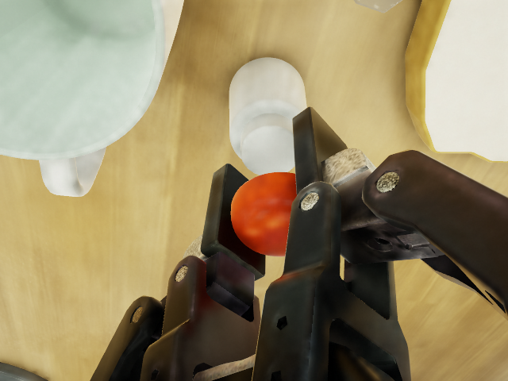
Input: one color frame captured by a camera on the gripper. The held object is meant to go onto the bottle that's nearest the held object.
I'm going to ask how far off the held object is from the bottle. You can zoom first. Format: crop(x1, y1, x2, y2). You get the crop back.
crop(150, 60, 370, 280)
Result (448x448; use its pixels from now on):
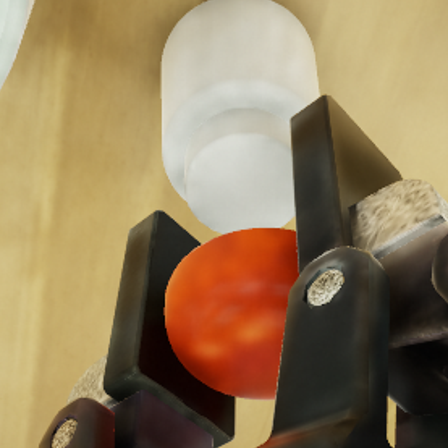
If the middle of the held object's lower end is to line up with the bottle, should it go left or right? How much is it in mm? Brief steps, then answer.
Leading end at (264, 300), bottle at (245, 189)
Gap along the axis ≈ 29.0 mm
Pushed straight on, it lands at (256, 194)
Its miss has a component of 10.0 px right
Scale that way ≈ 5.63 px/mm
Offset = 10.0 / 5.63 = 1.8 mm
Answer: left, 1.8 mm
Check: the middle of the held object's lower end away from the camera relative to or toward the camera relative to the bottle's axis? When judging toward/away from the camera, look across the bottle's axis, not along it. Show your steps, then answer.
Leading end at (264, 300), bottle at (245, 189)
Gap along the axis ≈ 29.0 mm
Pushed straight on, it lands at (256, 194)
Its miss has a component of 6.0 px away from the camera
Scale that way ≈ 4.74 px/mm
Offset = 6.0 / 4.74 = 1.3 mm
Answer: away
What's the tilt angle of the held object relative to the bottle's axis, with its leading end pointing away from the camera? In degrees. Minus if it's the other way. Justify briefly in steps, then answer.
If it were straight, the held object would be seen about 40° from end-on
It's seen about 46° from end-on
Its tail end leans 46 - 40 = 6° away from the camera, so its leading end points toward the camera
Answer: -6
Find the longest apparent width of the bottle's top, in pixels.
124 px
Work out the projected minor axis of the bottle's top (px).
104 px
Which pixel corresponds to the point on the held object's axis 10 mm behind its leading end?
(265, 350)
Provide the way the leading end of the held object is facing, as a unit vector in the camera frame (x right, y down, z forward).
[0.03, -0.69, 0.73]
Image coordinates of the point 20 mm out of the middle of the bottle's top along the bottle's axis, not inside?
(250, 257)
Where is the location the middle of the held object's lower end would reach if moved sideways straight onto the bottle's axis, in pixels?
(252, 294)
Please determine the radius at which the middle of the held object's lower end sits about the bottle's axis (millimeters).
2.2 mm
